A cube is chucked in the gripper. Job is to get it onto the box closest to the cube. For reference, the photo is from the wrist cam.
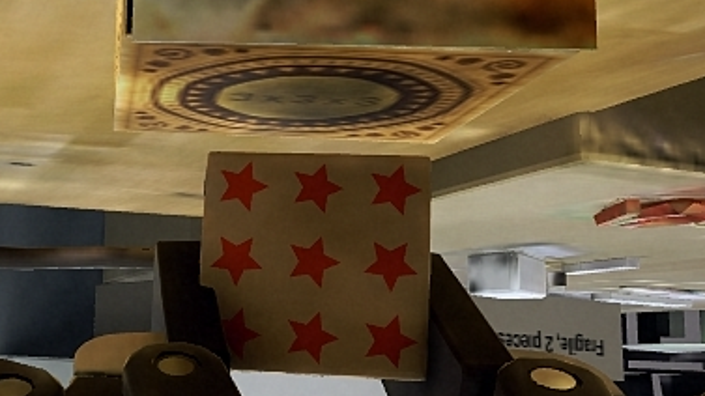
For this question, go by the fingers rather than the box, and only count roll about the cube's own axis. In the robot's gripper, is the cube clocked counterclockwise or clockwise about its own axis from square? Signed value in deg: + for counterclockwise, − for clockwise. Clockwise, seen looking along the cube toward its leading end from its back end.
+8
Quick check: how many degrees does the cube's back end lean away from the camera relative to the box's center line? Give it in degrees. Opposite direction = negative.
+1
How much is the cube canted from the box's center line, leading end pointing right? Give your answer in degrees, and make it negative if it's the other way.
+1
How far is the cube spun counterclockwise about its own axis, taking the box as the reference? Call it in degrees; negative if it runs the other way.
+9
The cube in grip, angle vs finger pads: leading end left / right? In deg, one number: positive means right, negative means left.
+1
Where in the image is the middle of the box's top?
(305, 98)
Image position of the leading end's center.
(311, 168)
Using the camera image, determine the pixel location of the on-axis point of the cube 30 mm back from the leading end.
(308, 372)
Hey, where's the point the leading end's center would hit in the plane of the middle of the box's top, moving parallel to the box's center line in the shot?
(312, 100)
